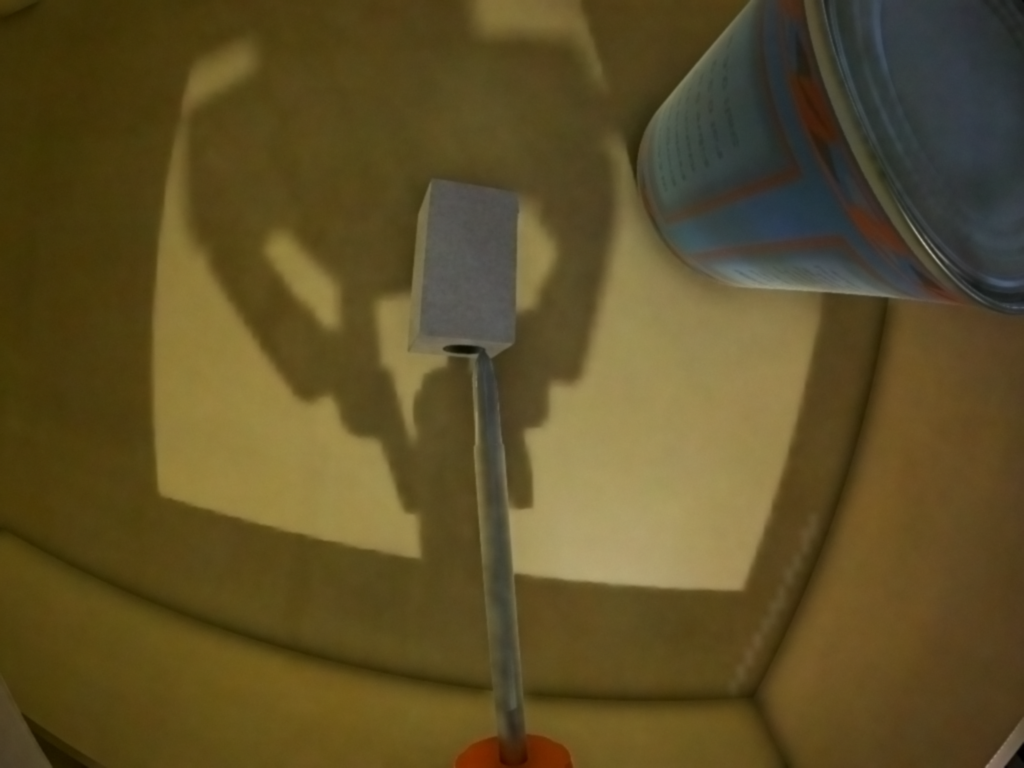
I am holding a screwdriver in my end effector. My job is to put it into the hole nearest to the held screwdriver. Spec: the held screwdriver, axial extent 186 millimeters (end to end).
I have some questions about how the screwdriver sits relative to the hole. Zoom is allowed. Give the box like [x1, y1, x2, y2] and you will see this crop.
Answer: [400, 290, 560, 450]
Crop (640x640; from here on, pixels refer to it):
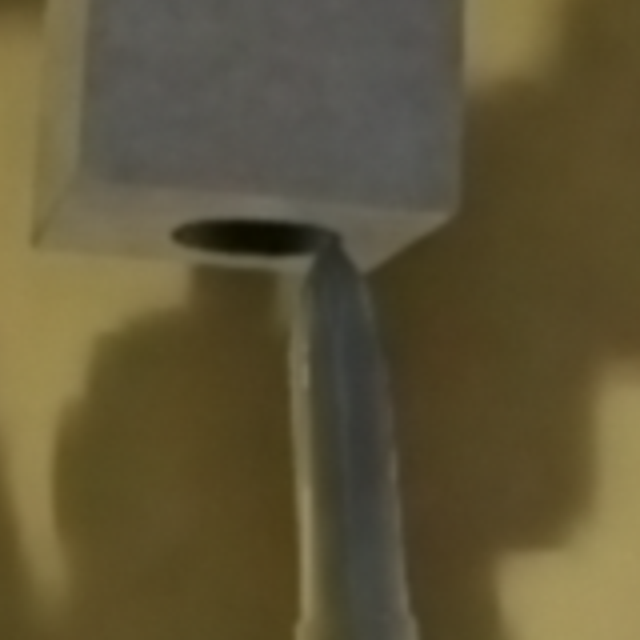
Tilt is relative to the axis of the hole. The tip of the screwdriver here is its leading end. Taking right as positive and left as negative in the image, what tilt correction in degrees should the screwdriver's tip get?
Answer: 5.3°
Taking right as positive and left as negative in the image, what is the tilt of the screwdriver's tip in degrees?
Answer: -5.3°
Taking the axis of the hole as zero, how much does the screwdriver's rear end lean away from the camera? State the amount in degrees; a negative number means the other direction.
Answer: -1.7
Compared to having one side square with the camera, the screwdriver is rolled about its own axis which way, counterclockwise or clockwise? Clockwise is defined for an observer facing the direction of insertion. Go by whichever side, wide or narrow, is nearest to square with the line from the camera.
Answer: clockwise
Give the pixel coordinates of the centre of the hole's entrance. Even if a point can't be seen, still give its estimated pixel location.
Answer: (256, 238)
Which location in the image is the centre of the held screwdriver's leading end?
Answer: (330, 245)
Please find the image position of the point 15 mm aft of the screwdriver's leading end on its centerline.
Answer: (347, 504)
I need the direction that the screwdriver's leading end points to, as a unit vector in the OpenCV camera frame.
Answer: [-0.07, -0.98, 0.17]
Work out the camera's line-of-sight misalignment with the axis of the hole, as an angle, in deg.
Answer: 77.6°
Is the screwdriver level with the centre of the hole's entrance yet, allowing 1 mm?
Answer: yes
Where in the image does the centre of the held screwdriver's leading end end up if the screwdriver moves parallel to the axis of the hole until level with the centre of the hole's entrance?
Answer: (330, 242)
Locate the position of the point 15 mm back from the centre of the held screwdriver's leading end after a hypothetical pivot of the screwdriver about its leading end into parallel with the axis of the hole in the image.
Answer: (322, 506)
